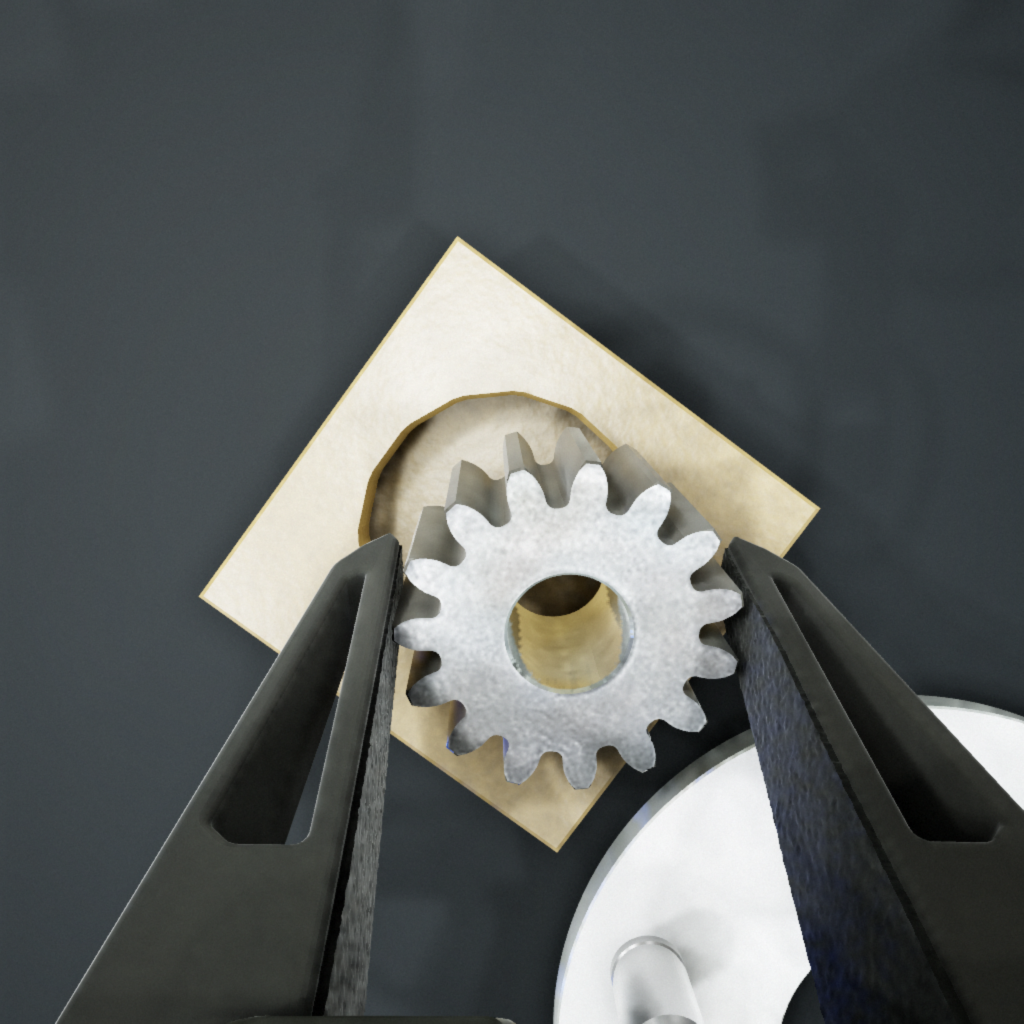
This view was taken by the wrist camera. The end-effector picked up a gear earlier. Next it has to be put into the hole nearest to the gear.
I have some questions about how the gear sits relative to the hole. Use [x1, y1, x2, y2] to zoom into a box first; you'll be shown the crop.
[150, 180, 780, 810]
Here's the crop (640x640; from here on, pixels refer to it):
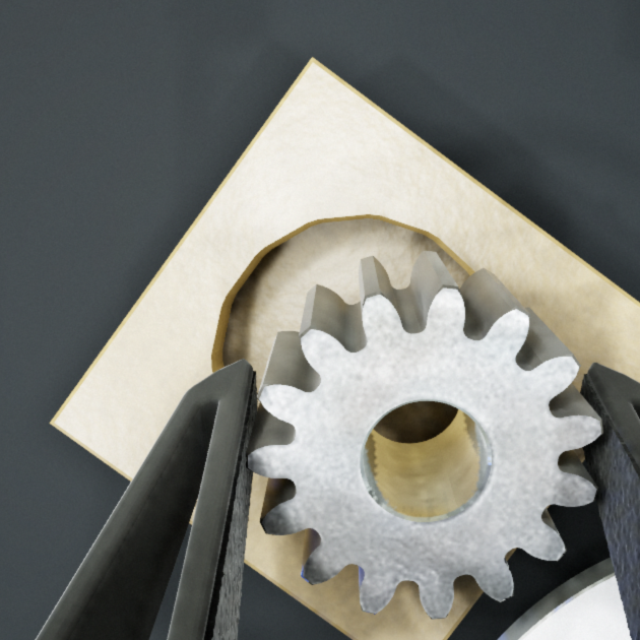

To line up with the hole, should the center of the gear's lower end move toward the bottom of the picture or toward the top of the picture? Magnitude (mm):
up, 4.2 mm

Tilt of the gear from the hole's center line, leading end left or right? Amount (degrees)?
left, 1.4°

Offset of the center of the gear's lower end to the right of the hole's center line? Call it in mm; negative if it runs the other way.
7.6

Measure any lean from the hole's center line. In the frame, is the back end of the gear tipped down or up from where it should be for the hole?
down

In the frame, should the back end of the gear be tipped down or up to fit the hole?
up

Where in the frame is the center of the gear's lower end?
(410, 394)

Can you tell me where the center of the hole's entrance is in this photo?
(358, 361)

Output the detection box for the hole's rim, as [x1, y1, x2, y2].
[211, 214, 502, 504]

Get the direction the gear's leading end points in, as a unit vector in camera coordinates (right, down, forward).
[-0.03, -0.25, 0.97]

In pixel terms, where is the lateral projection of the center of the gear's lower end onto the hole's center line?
(357, 366)

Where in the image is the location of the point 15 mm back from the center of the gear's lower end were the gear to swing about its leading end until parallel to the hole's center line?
(415, 410)

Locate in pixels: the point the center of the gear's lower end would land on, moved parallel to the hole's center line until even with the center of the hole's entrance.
(408, 388)
